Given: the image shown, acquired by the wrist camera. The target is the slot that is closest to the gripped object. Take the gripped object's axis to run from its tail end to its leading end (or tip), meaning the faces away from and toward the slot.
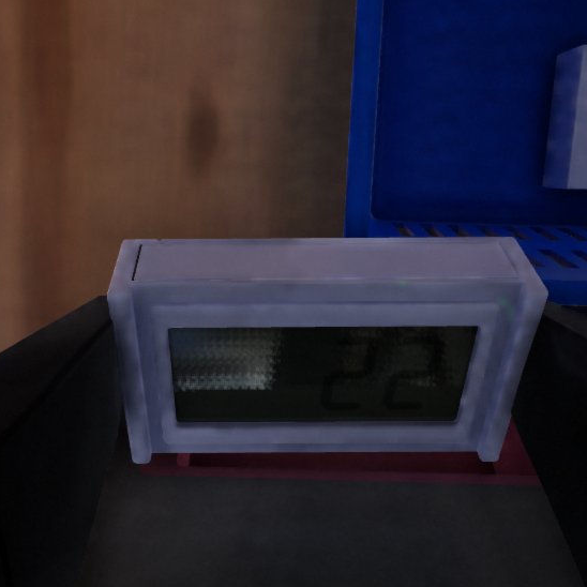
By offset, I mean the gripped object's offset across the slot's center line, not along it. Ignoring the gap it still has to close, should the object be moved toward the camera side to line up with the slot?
No
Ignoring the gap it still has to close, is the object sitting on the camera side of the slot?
Yes
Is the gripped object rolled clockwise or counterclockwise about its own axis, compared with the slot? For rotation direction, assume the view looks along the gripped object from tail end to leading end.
Counterclockwise
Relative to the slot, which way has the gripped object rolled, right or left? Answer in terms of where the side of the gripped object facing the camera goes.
Right
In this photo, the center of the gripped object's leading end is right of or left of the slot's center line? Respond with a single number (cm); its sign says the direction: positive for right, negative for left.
-0.7
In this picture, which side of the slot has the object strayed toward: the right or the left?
It has strayed toward the left.
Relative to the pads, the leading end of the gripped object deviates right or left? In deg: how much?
Right, 1°
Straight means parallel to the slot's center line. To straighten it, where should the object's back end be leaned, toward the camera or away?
It should be leaned toward the camera.
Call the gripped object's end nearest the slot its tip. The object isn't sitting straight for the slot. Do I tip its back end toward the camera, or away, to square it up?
Toward
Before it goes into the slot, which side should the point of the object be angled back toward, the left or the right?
It should be angled back toward the left.
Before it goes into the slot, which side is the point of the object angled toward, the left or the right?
It's angled toward the right.
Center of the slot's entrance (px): (354, 424)
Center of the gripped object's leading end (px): (311, 430)
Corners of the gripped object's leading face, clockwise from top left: (143, 400), (473, 399), (498, 463), (131, 465)
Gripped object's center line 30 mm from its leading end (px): (321, 281)
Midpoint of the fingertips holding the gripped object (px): (313, 335)
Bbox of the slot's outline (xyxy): [176, 379, 543, 475]
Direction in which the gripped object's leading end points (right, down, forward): [0.01, 0.81, 0.58]
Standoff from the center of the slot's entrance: 0.8 cm
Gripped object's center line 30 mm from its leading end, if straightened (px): (326, 296)
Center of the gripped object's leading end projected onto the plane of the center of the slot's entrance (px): (308, 458)
